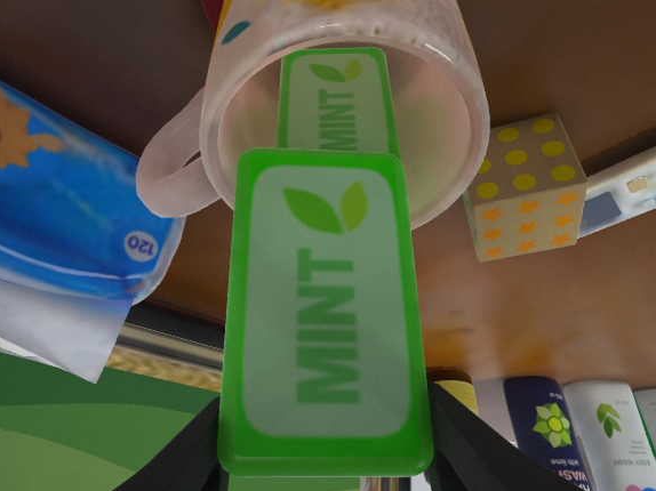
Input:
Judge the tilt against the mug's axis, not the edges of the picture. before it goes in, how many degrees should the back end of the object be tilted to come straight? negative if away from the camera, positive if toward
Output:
+10°
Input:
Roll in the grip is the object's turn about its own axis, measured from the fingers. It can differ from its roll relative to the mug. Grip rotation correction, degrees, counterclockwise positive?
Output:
+6°
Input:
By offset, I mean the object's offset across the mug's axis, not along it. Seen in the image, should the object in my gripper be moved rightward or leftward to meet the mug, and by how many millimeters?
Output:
Rightward, 7 mm
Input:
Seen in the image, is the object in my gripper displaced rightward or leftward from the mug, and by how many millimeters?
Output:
Leftward, 7 mm
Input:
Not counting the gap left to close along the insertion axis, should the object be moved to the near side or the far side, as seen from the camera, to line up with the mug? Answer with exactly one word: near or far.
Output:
far
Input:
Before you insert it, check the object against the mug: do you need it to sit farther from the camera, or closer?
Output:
Farther
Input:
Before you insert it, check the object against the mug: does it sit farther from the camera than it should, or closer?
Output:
Closer
